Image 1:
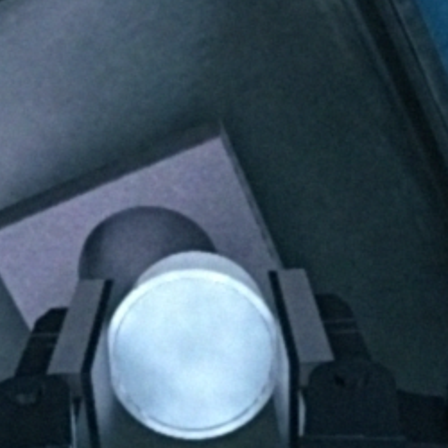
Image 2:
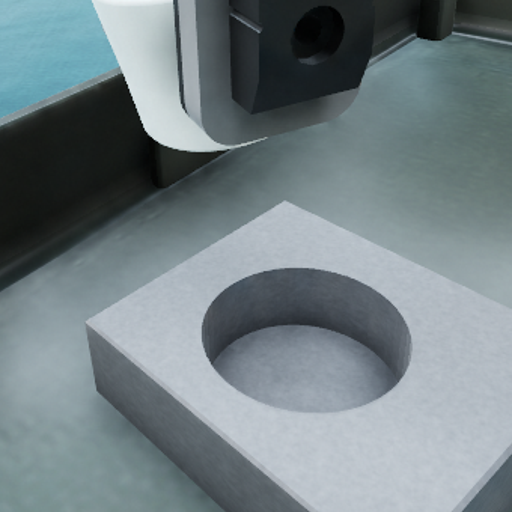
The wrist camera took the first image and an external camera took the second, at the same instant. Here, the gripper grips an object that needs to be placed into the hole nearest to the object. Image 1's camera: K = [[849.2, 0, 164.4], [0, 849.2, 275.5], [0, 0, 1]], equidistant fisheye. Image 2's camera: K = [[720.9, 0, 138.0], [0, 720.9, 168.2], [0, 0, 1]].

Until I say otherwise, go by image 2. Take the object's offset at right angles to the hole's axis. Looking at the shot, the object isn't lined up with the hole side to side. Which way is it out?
Left
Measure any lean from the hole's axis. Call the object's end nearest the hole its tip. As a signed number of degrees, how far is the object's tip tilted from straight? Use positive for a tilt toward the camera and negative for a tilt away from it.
-6°
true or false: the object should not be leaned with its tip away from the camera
true
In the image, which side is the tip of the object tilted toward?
Right
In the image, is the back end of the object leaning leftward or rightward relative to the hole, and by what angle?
Leftward, 11°
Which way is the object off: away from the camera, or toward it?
away
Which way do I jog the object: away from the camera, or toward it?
toward
